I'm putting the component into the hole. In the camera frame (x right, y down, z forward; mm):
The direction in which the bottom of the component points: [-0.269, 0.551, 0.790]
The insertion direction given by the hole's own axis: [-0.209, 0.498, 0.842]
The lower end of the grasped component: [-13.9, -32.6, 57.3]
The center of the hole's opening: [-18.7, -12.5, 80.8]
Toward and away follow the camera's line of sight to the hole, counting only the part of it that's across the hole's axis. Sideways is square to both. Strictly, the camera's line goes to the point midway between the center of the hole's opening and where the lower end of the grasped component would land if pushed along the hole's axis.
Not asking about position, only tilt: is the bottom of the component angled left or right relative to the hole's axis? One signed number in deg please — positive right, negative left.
-4
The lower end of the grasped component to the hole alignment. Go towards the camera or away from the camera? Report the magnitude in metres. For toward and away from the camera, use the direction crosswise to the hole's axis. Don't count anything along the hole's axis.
0.006 m towards
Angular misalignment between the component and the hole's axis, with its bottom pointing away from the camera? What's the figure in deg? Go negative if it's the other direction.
-4
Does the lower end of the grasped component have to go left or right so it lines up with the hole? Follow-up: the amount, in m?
0.001 m right
